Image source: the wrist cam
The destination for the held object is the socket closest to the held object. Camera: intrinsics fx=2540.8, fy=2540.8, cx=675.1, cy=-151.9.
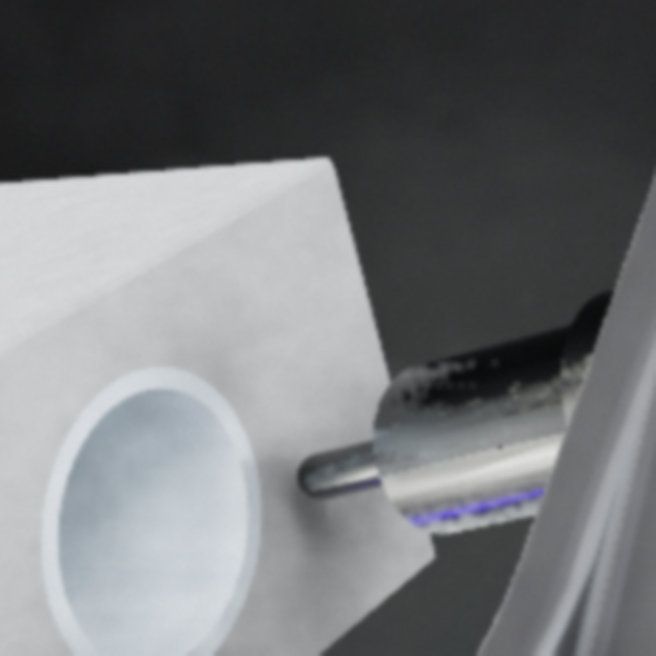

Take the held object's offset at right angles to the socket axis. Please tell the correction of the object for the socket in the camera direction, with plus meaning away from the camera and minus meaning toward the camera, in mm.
-9.4 mm
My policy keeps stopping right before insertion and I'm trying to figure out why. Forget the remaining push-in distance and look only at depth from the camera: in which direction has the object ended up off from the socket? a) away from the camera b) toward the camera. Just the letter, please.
a
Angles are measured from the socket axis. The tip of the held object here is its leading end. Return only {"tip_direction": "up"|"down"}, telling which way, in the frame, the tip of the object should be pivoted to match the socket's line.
{"tip_direction": "up"}
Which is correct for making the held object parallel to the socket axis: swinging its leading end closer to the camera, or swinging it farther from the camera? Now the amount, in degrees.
Closer, 8°
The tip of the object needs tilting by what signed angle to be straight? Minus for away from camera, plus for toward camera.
+8°
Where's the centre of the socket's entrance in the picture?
(157, 526)
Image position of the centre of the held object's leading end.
(304, 479)
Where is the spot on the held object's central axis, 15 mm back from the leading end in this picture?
(522, 427)
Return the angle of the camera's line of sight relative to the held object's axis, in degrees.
43°
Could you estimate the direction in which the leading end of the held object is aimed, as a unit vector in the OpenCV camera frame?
[-0.76, 0.31, 0.58]
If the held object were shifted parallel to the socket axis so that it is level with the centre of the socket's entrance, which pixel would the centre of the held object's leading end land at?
(291, 479)
